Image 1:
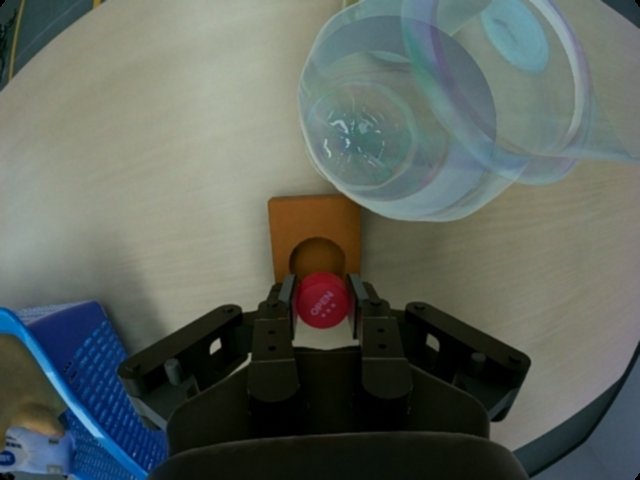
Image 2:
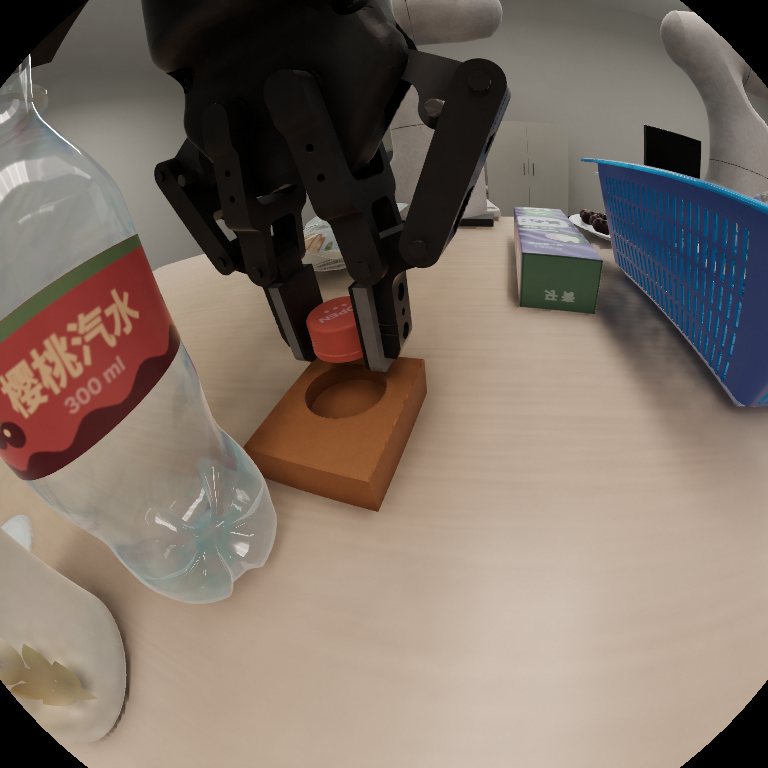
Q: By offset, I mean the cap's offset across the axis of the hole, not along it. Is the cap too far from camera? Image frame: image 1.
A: Yes
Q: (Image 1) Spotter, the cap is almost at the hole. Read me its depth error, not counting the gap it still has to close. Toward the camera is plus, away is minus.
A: -13.3 mm
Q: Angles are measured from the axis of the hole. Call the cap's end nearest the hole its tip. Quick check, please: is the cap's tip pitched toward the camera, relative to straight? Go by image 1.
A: No
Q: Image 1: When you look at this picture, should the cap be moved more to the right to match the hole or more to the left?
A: left
